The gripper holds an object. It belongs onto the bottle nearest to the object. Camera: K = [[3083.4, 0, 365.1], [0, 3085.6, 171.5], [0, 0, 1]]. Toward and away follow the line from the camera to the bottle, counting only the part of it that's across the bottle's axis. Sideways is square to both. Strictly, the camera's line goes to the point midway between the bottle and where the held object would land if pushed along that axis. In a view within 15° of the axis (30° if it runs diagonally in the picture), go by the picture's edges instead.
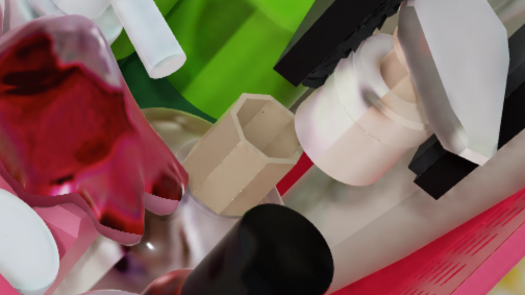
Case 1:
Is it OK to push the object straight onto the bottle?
Not yet. Shift the object 13.1 mm to the left and 6.3 mm away from the viewer. Then guide it straight on.
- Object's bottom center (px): [340, 140]
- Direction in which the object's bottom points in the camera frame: [-0.55, 0.56, 0.63]
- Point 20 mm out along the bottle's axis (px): [317, 77]
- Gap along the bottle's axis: 16.9 mm
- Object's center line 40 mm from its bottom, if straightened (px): [444, 34]
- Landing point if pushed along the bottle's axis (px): [299, 183]
